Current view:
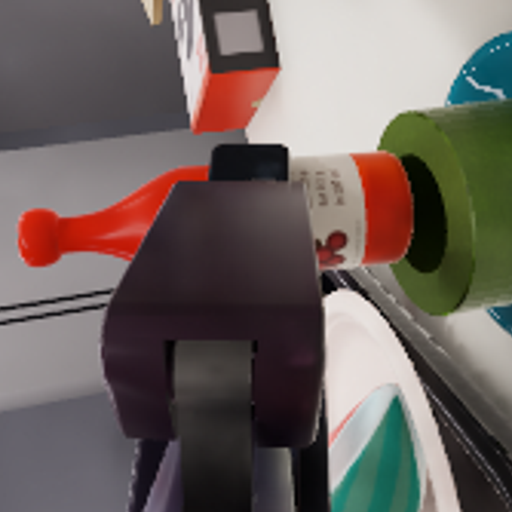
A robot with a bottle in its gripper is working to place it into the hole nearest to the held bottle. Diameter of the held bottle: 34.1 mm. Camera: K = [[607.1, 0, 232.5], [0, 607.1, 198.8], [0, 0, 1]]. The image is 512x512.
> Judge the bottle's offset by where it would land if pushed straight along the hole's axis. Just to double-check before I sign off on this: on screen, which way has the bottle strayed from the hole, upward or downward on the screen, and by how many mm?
Upward, 3 mm

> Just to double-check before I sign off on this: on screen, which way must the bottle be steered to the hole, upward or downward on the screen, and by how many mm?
Downward, 3 mm

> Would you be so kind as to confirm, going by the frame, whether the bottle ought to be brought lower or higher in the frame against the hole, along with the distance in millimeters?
Lower, 3 mm

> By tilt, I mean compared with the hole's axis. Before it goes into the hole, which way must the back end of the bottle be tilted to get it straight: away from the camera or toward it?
The back end must be tilted 5° toward the camera.

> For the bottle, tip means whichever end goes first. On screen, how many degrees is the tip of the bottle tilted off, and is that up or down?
4°, down

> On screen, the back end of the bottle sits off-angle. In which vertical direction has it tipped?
Up

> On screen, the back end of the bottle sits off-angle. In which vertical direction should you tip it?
Down
